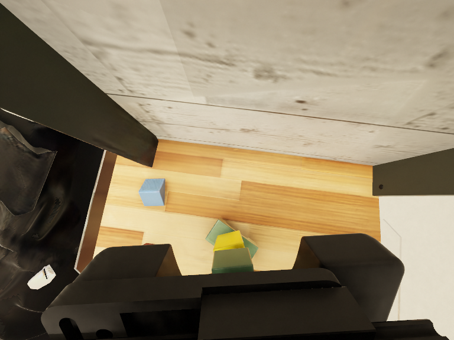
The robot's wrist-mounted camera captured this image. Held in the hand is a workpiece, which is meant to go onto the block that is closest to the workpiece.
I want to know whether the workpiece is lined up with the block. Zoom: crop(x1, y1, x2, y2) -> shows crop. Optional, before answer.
crop(180, 220, 280, 320)
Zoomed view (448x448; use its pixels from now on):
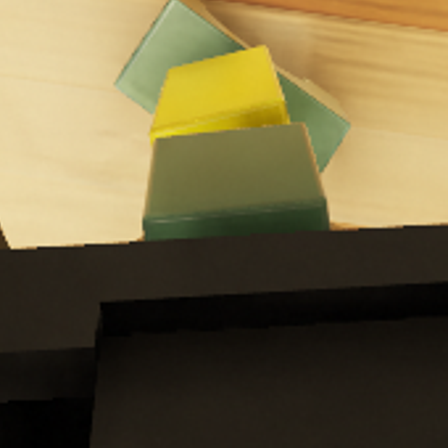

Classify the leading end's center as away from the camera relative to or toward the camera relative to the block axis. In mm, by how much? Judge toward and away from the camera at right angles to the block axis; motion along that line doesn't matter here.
away, 0.3 mm

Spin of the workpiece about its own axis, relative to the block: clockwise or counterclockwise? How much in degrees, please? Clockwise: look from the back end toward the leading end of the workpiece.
clockwise, 8°

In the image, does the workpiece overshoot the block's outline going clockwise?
Yes.

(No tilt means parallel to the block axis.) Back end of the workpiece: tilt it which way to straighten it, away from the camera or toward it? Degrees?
Toward the camera, 8°

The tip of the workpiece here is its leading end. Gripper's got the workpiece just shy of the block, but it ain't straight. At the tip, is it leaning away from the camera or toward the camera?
Toward

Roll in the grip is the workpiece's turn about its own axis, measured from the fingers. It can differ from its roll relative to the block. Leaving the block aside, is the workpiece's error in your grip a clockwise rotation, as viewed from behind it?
No

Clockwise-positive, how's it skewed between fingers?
-3°

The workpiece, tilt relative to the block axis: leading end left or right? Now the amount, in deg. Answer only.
left, 1°

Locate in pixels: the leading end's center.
(236, 203)

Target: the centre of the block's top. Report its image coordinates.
(231, 187)

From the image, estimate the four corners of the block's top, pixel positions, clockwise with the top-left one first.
(146, 131), (283, 97), (318, 245), (178, 280)

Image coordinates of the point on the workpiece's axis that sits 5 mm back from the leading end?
(237, 218)

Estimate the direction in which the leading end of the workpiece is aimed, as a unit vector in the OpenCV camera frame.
[-0.01, 0.01, 1.00]

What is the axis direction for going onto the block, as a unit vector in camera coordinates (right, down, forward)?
[0.01, 0.15, 0.99]

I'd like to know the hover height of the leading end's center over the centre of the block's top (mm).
7.7 mm

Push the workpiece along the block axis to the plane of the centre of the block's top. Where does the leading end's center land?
(235, 189)

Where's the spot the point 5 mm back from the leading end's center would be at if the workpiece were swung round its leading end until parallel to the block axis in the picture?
(236, 213)

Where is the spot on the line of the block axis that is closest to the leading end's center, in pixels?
(232, 202)
